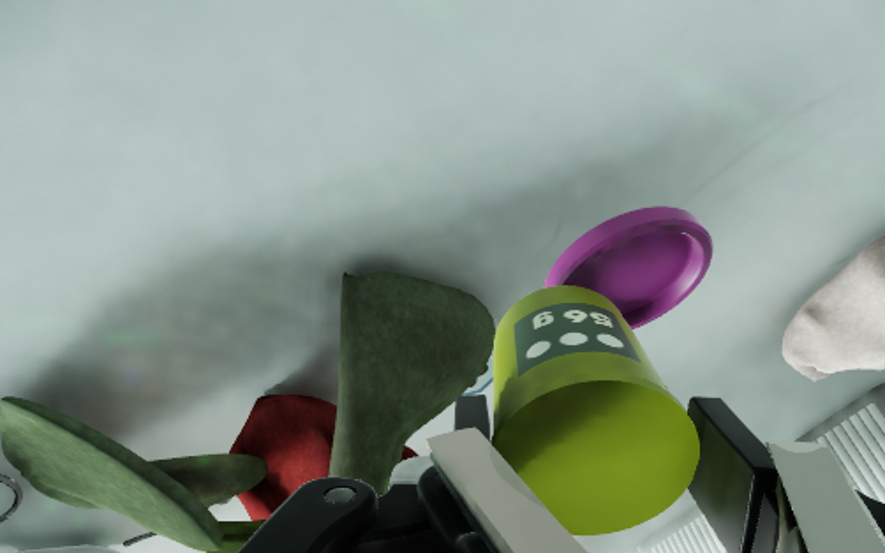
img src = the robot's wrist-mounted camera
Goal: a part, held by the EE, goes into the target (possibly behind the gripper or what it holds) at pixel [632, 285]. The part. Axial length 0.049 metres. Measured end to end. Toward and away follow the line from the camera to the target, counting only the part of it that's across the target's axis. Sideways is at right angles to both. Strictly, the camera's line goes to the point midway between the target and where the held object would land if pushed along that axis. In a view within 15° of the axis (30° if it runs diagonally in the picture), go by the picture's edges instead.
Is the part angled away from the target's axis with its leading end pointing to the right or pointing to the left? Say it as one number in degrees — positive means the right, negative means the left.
5
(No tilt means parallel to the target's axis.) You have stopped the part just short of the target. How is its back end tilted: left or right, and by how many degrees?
Left, 5°
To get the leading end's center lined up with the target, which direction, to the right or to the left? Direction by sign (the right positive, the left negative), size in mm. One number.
25.1
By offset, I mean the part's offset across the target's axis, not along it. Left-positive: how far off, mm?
25.1 mm
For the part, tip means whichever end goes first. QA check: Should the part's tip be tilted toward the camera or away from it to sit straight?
The tip should be tilted 26° toward the camera.
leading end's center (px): (560, 341)
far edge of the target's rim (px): (645, 319)
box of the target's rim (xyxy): [563, 232, 702, 331]
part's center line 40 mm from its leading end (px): (579, 436)
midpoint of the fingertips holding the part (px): (584, 428)
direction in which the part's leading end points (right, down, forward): [-0.01, -0.56, 0.83]
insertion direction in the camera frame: [-0.28, -0.79, 0.55]
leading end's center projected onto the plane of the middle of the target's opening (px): (548, 314)
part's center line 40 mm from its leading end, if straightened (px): (616, 467)
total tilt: 27 degrees
